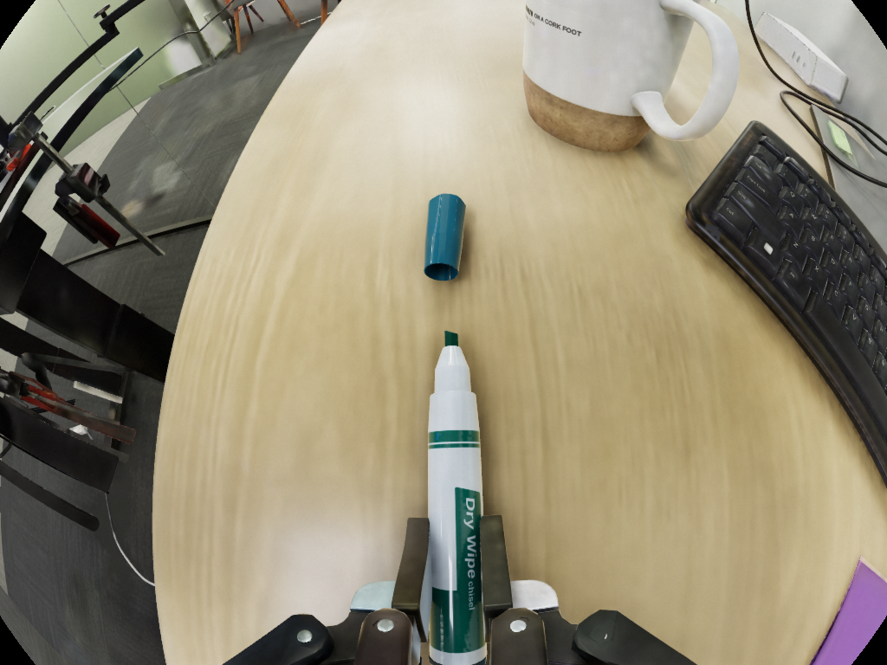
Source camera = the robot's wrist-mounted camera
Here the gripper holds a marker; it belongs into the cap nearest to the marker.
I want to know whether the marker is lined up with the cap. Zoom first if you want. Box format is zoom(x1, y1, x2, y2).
zoom(370, 230, 560, 420)
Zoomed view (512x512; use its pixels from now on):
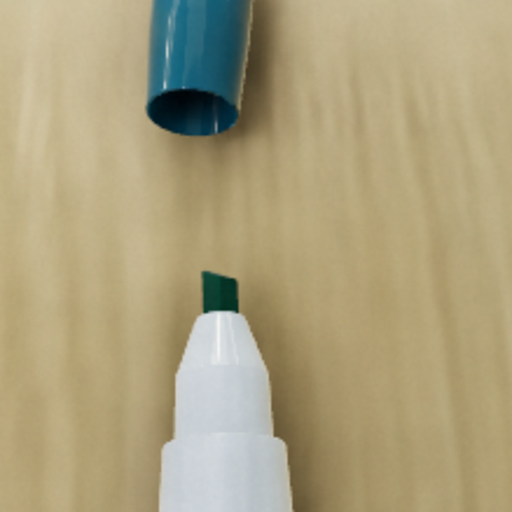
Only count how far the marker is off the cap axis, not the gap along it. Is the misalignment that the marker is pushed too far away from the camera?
No
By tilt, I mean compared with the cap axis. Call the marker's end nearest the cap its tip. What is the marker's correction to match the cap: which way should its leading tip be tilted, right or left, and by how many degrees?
Right, 5 degrees
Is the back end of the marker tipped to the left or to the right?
right
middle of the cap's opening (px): (192, 113)
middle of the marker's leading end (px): (215, 268)
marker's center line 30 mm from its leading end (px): (221, 489)
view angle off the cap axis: 59°
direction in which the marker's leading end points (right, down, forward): [-0.02, -0.93, 0.37]
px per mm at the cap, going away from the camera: 3.5
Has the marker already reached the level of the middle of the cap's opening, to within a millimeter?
no
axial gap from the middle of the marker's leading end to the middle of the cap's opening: 25.3 mm
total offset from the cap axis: 5.5 mm
